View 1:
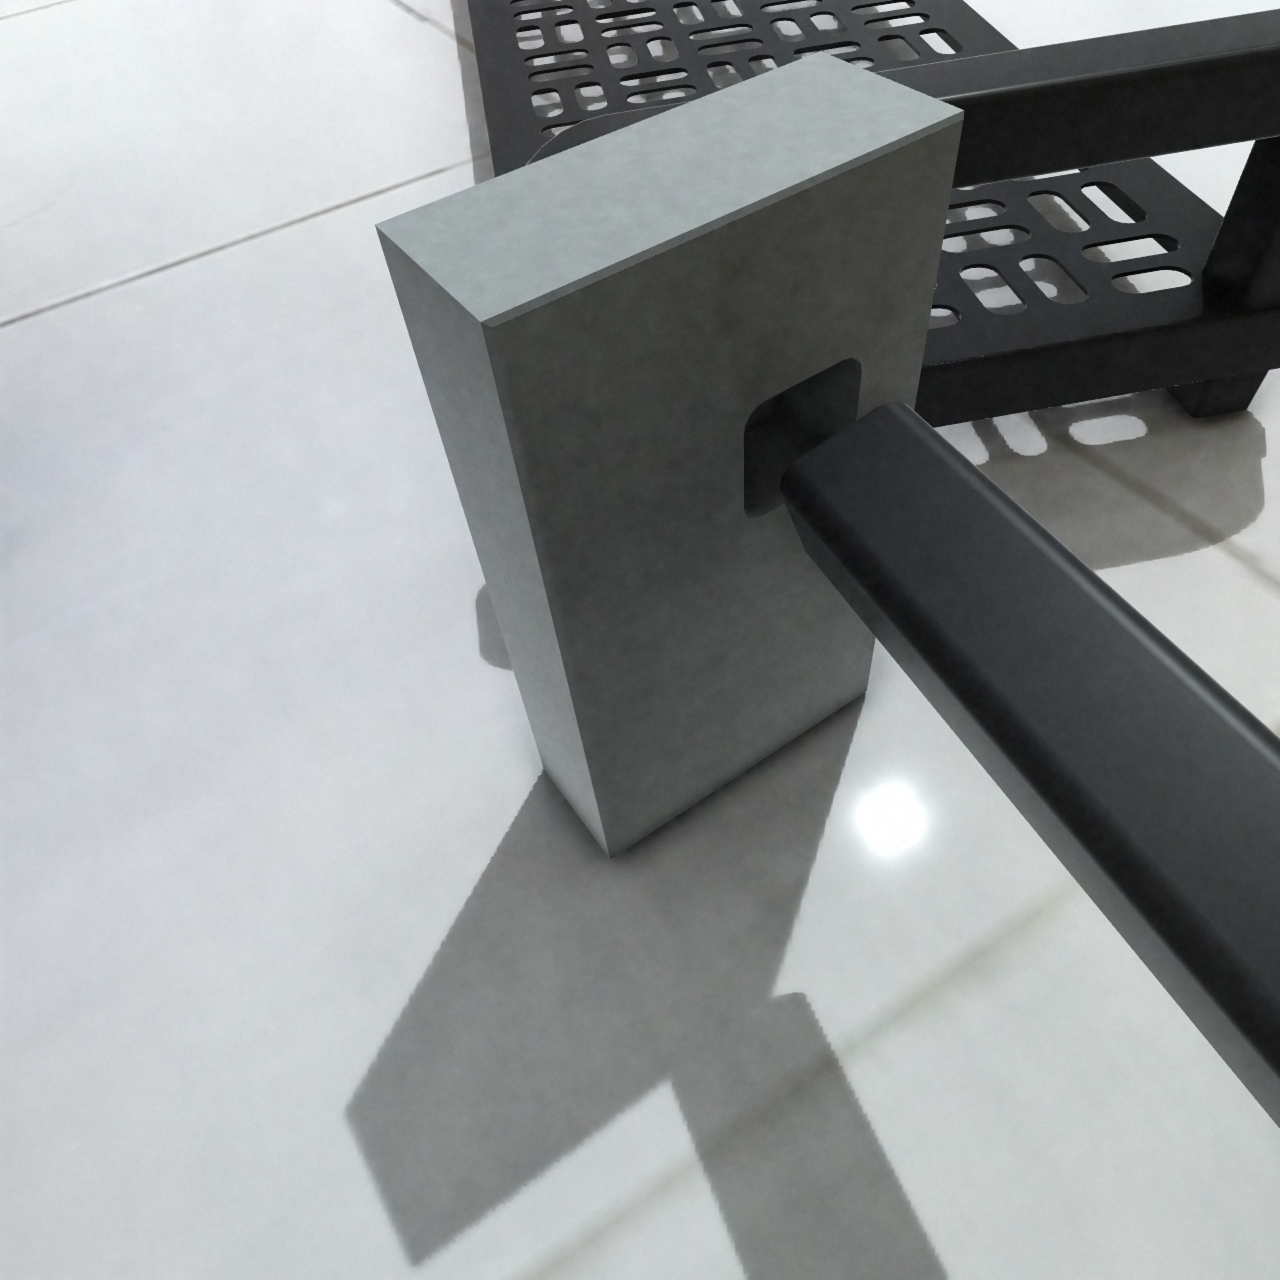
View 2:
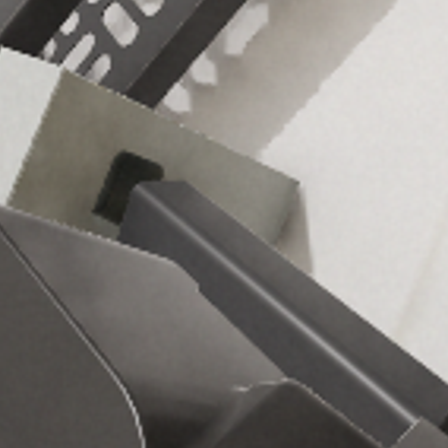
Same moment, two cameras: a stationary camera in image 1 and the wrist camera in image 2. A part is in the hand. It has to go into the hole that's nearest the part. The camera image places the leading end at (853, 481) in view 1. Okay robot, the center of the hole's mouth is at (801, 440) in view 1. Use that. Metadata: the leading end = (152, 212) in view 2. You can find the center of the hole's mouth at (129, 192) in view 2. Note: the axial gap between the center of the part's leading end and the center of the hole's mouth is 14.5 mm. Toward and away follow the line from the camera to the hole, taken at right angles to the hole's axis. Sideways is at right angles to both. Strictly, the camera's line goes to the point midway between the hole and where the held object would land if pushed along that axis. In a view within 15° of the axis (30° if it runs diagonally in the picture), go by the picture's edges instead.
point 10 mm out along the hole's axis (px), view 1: (842, 472)
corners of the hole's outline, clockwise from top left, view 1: (743, 411), (864, 349), (851, 465), (743, 526)
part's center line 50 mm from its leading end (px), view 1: (1071, 711)
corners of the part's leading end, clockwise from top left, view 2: (133, 180), (191, 178), (170, 241), (113, 247)
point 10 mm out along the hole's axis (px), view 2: (150, 202)
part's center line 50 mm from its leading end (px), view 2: (260, 304)
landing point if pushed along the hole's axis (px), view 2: (121, 197)
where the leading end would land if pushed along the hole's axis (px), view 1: (792, 434)

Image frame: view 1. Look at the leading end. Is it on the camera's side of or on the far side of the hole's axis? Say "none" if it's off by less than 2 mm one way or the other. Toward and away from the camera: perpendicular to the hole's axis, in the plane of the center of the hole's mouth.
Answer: camera's side

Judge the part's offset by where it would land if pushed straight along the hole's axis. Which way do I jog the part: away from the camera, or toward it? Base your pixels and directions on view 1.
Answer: away

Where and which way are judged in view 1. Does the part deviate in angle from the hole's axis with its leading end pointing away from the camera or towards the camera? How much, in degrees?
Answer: away, 9.6°

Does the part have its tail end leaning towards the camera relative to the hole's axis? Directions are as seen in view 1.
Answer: yes

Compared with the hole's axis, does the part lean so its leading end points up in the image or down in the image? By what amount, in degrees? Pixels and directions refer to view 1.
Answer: up, 6.7°

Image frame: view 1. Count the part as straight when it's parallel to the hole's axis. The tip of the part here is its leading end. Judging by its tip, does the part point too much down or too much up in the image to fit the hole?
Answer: up

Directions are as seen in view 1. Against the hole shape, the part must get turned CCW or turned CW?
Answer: CW

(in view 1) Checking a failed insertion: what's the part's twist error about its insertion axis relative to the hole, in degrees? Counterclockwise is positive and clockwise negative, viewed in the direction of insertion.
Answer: 17.8°

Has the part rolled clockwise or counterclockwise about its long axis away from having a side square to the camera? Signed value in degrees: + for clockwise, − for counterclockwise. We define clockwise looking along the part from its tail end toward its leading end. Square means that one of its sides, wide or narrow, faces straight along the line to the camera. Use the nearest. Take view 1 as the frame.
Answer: 16.1

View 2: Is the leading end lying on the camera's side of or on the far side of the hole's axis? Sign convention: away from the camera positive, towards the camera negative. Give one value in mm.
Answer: -2.3

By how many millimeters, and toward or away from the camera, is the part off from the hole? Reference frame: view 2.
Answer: 2.3 mm toward the camera.
